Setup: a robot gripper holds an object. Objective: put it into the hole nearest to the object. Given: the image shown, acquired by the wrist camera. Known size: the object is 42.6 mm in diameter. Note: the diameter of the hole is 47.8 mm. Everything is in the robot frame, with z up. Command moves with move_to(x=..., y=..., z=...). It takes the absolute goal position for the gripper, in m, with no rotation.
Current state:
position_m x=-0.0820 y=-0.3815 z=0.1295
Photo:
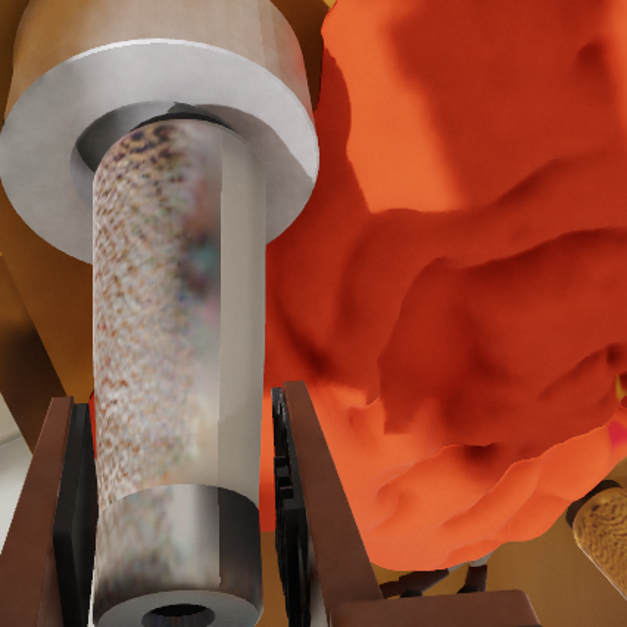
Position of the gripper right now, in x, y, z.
x=-0.0820 y=-0.3815 z=0.1295
